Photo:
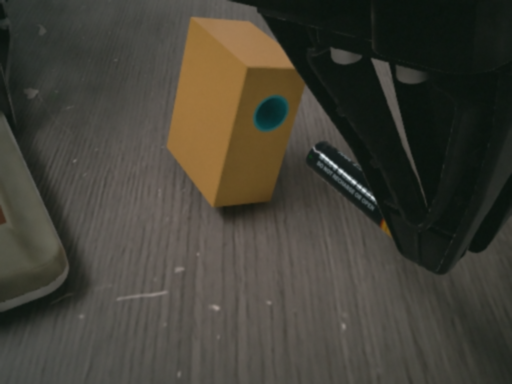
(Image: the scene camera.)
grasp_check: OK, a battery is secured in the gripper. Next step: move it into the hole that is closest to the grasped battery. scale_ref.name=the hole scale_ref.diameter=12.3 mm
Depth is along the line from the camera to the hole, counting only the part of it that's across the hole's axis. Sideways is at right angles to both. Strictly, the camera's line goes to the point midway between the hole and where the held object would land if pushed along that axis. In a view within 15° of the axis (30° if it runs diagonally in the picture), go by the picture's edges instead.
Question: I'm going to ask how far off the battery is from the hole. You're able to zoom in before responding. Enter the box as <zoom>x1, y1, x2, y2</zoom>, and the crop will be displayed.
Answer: <zoom>240, 30, 440, 230</zoom>
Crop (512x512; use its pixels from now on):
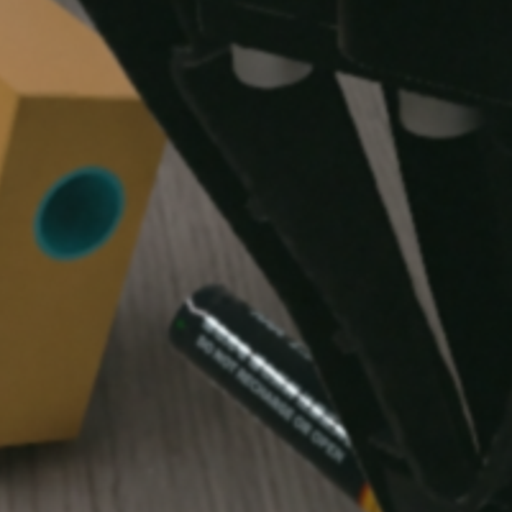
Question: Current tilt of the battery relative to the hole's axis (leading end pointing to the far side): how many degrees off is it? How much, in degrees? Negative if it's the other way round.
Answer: -12.0
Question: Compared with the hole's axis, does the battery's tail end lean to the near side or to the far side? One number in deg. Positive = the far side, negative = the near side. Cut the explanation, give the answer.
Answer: +12.0
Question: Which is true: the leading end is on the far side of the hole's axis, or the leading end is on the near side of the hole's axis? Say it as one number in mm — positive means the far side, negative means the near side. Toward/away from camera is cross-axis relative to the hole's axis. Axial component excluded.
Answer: 0
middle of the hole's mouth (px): [79, 214]
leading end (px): [195, 314]
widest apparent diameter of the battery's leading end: 84 px
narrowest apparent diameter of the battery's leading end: 41 px
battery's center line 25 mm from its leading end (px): [340, 433]
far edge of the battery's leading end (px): [209, 328]
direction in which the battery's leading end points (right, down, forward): [-0.62, -0.58, 0.52]
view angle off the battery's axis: 60.4°
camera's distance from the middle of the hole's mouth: 21.4 cm
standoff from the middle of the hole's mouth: 28 mm
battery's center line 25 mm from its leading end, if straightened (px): [315, 426]
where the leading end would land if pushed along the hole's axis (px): [85, 211]
